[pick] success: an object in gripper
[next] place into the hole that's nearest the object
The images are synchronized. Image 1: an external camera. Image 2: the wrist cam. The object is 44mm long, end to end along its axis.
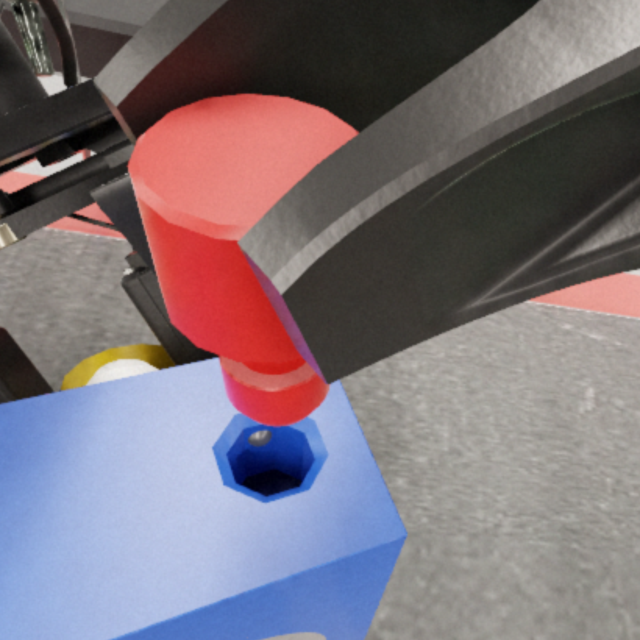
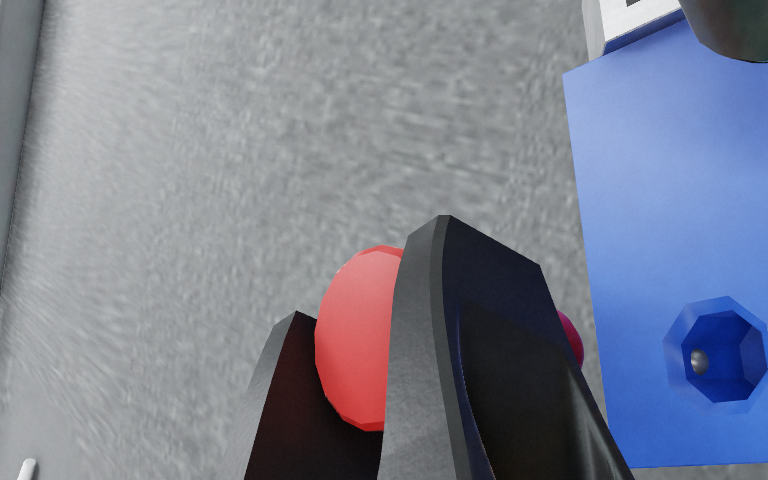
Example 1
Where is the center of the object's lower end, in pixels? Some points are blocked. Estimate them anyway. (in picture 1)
(279, 395)
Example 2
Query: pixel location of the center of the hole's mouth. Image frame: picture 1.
(271, 451)
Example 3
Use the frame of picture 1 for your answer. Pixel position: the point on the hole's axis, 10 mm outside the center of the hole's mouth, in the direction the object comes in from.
(271, 426)
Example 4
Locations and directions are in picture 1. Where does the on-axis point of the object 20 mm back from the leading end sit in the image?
(271, 308)
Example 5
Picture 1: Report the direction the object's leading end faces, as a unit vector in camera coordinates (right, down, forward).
[-0.13, 0.61, 0.78]
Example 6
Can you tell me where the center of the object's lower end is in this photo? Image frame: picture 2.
(555, 354)
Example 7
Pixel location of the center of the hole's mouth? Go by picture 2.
(716, 356)
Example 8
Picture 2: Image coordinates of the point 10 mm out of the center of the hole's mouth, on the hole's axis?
(686, 356)
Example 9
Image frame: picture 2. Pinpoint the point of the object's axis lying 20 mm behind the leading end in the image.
(479, 347)
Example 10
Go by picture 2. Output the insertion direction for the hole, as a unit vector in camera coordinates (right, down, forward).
[0.77, 0.08, 0.63]
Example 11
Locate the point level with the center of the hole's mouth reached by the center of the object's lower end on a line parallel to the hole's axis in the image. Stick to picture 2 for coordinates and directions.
(672, 354)
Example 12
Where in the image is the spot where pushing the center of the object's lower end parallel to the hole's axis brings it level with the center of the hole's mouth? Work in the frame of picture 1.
(277, 492)
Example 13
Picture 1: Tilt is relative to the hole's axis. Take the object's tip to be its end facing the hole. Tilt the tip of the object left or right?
Left
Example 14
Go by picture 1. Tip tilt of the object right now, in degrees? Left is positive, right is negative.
-4°
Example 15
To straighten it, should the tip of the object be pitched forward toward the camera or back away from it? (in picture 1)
The tip should be pitched back away from the camera.
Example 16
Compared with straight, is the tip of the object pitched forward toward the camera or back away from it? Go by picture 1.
The tip is pitched forward toward the camera.
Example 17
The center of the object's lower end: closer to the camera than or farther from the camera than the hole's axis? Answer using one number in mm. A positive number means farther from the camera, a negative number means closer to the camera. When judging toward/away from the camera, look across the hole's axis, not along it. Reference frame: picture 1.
-9.4
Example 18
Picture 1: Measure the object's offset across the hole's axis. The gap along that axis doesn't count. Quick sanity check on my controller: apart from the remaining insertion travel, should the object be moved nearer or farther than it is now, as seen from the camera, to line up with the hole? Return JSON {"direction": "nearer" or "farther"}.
{"direction": "farther"}
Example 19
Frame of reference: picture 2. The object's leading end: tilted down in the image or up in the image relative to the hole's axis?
Down
